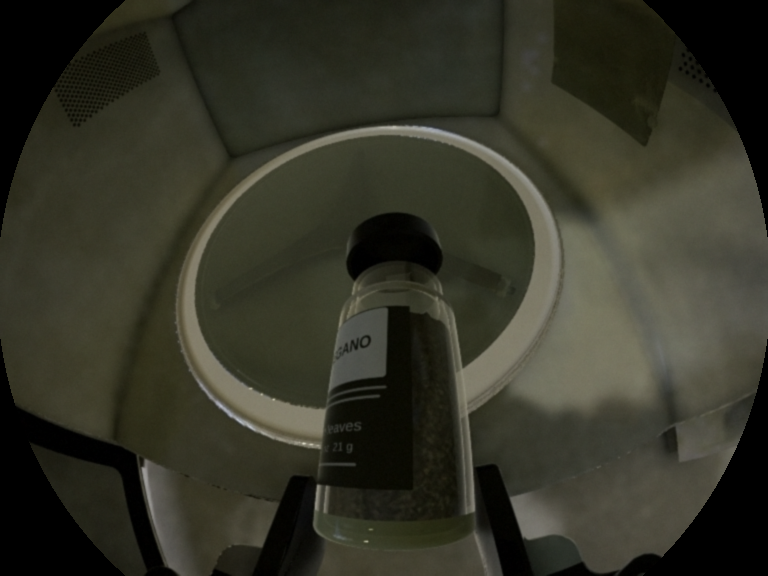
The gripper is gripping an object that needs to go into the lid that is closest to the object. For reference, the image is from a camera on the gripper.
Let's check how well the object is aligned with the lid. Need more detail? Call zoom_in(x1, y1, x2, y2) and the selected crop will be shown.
zoom_in(200, 146, 630, 576)
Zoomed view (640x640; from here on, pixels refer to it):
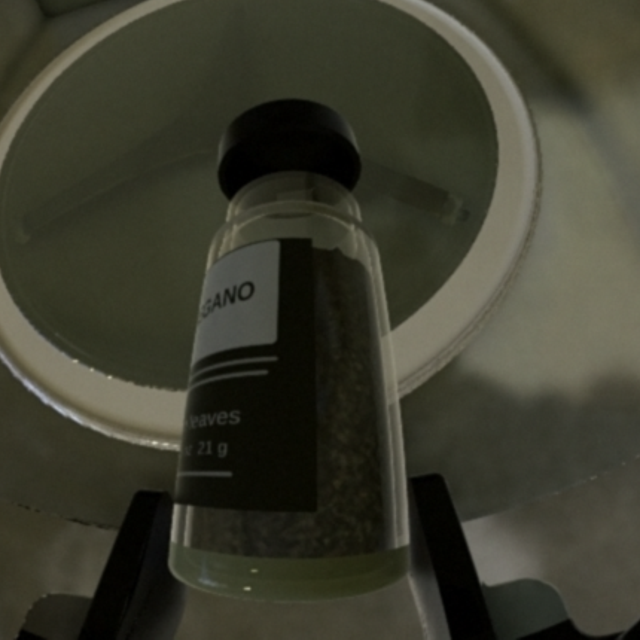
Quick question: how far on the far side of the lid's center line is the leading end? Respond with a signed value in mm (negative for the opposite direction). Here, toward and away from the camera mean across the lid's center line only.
-0.5
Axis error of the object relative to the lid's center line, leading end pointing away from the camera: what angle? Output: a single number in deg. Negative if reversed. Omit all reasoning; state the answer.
9
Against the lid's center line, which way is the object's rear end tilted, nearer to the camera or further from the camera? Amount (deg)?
Nearer, 9 deg
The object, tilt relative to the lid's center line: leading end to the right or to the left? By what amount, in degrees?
Right, 4 deg
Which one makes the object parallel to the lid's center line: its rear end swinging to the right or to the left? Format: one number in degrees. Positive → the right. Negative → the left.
4
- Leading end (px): (293, 221)
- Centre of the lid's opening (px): (290, 178)
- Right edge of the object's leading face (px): (359, 218)
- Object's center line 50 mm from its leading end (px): (292, 396)
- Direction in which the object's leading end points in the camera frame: [0.03, -0.72, 0.69]
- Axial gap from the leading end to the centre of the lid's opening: 16.5 mm
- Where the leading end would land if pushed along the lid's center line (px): (289, 177)
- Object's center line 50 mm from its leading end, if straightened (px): (311, 402)
